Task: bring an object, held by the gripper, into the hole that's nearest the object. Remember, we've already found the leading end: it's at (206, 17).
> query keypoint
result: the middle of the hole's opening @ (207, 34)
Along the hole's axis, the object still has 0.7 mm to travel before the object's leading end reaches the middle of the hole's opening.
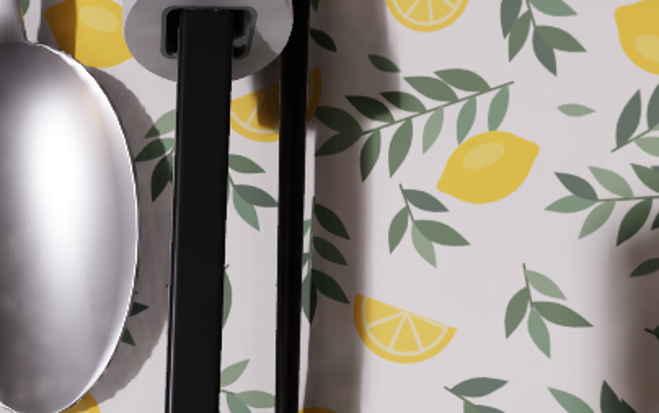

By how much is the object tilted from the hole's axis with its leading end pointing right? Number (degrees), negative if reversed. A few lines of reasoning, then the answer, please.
Leading end at (206, 17)
30 mm back along its center line: (197, 246)
If it were straight, that would be at (212, 231)
The difference has a component of 15.8 px left
At about 7.88 px/mm, that's 15.8 / 7.88 = 2.0 mm
Its rear end leans asin(2.0 / 30) = 4° that way, so its leading end points right
=> 4
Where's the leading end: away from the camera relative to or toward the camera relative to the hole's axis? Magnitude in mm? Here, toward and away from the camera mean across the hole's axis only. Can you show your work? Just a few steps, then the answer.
Leading end at (206, 17), hole at (207, 34)
Gap along the axis ≈ 0.7 mm
Pushed straight in, it lands at (205, 12)
Its miss has a component of 21.7 px toward the camera
Scale that way ≈ 5.17 px/mm
Offset = 21.7 / 5.17 = 4.2 mm
=> 4.2 mm toward
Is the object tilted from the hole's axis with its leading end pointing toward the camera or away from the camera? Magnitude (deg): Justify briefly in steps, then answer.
If it were straight, the object would be seen about 51° from end-on
It's seen about 63° from end-on
Its rear end leans 63 - 51 = 12° away from the camera, so its leading end points toward the camera
=> 12° toward
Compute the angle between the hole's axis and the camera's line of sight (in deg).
52
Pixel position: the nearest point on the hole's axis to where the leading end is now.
(207, 38)
